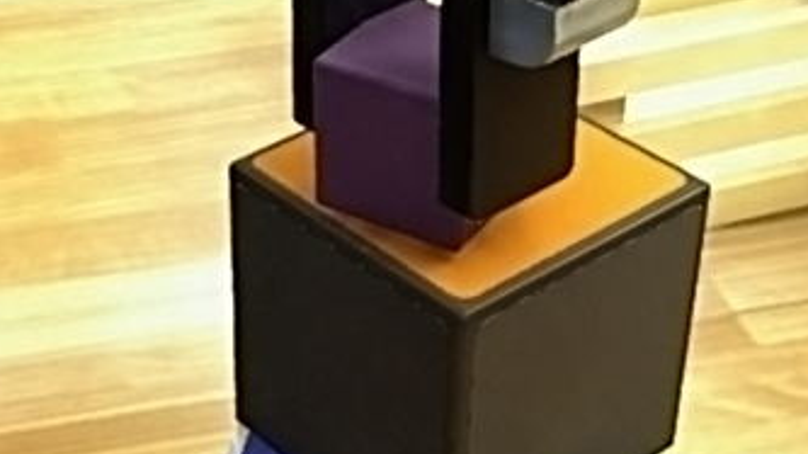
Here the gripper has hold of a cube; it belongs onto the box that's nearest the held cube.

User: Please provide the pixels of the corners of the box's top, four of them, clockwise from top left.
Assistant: (224, 159), (469, 50), (716, 180), (462, 317)
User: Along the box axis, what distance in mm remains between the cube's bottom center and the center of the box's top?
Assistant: 1.5 mm
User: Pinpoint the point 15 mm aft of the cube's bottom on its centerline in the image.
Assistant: (429, 106)
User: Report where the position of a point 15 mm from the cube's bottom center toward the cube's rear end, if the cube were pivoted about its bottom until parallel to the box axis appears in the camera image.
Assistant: (430, 106)
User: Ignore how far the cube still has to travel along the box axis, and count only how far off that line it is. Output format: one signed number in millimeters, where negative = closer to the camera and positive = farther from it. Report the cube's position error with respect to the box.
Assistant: -8.8
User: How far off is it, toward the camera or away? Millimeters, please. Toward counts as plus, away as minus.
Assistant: +8.8 mm
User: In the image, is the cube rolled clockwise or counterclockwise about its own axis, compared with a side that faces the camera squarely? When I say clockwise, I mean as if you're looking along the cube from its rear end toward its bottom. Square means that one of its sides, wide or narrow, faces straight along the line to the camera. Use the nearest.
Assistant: Clockwise
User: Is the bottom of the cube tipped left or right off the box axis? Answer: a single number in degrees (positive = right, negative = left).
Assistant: +1
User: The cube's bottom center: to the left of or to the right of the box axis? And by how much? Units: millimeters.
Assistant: 5.9 mm left
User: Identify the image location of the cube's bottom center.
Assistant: (426, 191)
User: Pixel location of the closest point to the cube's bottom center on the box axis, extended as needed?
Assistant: (466, 162)
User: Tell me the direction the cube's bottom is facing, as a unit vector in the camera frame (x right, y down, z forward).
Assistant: [0.05, 0.83, 0.56]
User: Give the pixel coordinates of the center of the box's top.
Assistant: (466, 170)
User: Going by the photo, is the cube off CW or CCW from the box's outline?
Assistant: It's off 16° CCW.
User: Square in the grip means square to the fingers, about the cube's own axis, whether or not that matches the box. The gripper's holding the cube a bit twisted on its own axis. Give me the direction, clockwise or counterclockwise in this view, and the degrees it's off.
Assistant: Counterclockwise, 16°
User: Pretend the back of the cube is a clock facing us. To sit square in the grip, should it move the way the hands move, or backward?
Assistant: It should move the way the hands move, 16°.
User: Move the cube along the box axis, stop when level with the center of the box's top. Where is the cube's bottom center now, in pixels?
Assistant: (426, 199)
